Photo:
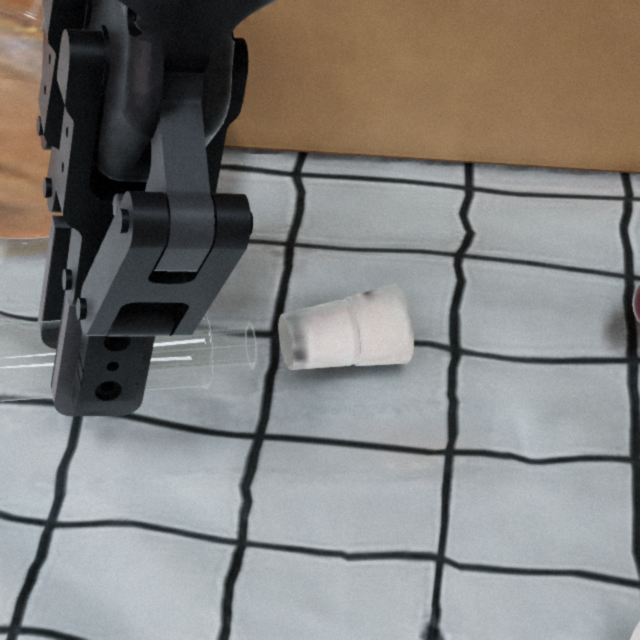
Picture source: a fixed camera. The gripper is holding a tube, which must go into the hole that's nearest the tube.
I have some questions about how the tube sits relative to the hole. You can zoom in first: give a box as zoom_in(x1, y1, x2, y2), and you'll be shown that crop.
zoom_in(150, 230, 330, 410)
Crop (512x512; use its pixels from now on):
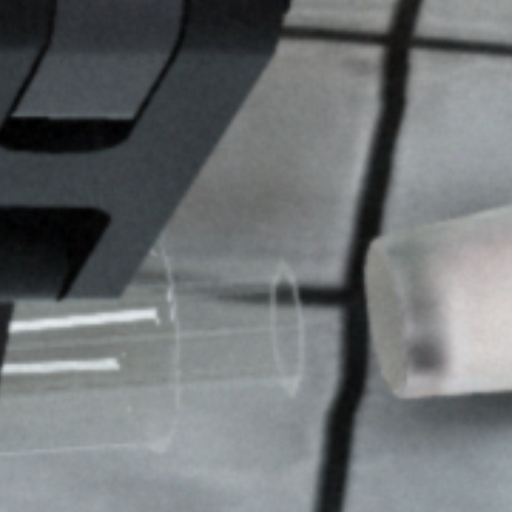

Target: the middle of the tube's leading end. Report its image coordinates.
x=287, y=327

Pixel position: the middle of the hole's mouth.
x=385, y=318

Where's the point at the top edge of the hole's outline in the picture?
x=373, y=246

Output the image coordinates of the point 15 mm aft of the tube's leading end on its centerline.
x=124, y=338

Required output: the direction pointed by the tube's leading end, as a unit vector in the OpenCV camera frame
[0.96, -0.07, 0.26]

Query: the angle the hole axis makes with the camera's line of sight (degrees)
77.5°

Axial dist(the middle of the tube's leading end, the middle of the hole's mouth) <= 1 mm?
No

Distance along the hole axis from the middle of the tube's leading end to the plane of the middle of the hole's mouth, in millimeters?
10.0 mm

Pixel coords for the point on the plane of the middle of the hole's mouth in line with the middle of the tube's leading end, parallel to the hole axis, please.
x=393, y=310

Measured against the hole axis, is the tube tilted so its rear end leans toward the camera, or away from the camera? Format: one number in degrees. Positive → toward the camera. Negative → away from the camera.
1.8

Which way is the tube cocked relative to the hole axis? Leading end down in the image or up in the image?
Down

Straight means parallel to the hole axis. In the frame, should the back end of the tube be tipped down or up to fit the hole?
down

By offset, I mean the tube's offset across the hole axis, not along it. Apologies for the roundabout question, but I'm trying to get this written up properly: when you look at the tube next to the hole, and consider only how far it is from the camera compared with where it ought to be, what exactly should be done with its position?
Move it farther from the camera
